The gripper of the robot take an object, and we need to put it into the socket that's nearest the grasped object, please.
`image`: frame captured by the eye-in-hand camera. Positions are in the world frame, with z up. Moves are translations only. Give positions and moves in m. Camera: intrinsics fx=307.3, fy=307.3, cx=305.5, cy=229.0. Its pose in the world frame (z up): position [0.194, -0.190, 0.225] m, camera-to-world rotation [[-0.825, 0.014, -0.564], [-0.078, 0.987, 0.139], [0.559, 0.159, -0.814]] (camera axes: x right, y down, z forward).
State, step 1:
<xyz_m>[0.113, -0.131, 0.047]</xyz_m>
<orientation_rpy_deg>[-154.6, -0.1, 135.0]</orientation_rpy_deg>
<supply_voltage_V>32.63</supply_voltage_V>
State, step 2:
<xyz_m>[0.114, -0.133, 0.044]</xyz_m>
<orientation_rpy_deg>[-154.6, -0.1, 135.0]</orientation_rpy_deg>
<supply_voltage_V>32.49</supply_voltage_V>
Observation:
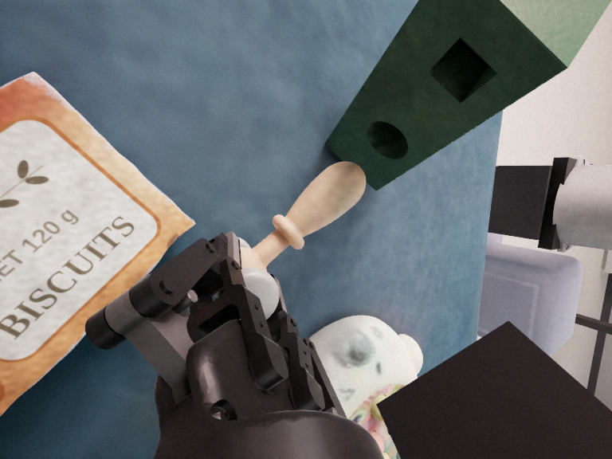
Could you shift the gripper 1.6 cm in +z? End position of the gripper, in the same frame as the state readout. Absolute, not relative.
[0.114, -0.133, 0.060]
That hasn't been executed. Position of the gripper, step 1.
[0.113, -0.131, 0.047]
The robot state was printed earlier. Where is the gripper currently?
[0.114, -0.133, 0.044]
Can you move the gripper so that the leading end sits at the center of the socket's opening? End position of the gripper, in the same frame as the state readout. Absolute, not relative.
[0.096, -0.154, 0.049]
